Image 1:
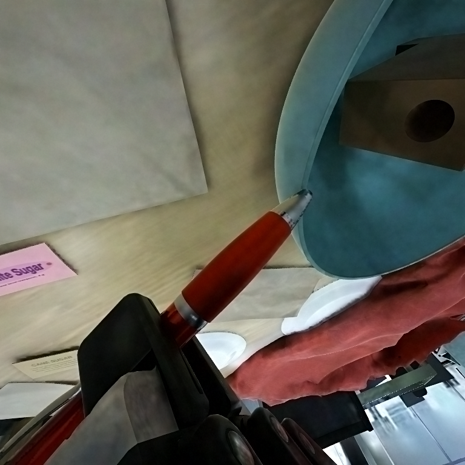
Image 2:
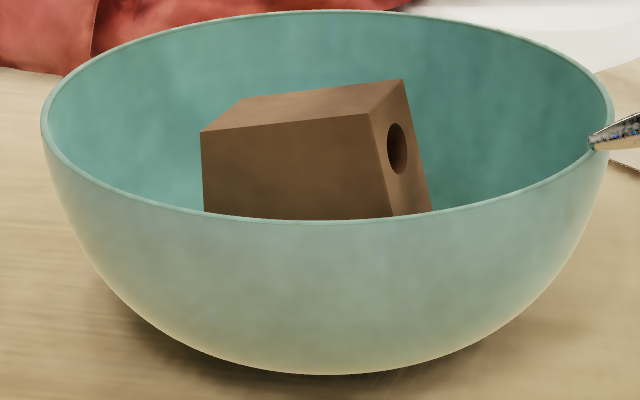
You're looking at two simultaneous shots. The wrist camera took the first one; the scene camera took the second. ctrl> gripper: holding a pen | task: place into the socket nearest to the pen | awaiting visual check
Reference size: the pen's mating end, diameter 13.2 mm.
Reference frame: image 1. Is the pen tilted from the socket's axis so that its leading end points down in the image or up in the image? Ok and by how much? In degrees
Up, 11.7 degrees
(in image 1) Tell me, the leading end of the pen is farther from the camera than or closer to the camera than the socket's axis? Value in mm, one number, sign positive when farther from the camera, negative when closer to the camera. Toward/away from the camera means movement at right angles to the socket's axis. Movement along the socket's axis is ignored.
5.2
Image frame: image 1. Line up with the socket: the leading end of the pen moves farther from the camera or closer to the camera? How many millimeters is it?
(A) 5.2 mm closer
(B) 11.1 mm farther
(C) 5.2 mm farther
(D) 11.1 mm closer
A
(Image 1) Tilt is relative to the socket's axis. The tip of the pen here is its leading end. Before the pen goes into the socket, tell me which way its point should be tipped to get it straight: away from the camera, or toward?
Away
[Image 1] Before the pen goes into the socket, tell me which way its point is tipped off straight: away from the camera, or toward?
Toward
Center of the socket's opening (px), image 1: (427, 122)
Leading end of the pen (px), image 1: (308, 192)
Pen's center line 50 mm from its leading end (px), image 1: (201, 301)
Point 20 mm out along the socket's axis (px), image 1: (391, 145)
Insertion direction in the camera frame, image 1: [0.83, -0.52, 0.20]
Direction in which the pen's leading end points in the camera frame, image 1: [0.71, -0.69, 0.16]
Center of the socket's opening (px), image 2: (397, 148)
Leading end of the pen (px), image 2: (589, 143)
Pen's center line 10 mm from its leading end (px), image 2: (626, 133)
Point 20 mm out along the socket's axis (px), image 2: (464, 142)
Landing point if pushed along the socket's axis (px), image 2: (403, 160)
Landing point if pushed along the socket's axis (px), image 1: (410, 128)
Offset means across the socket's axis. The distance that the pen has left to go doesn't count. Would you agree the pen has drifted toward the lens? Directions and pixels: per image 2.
No
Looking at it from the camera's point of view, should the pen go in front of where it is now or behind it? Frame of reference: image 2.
front
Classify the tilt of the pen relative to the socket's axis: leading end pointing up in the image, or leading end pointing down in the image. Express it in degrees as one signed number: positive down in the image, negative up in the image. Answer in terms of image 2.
9.6
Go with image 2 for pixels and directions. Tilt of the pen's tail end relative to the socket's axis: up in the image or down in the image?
Up
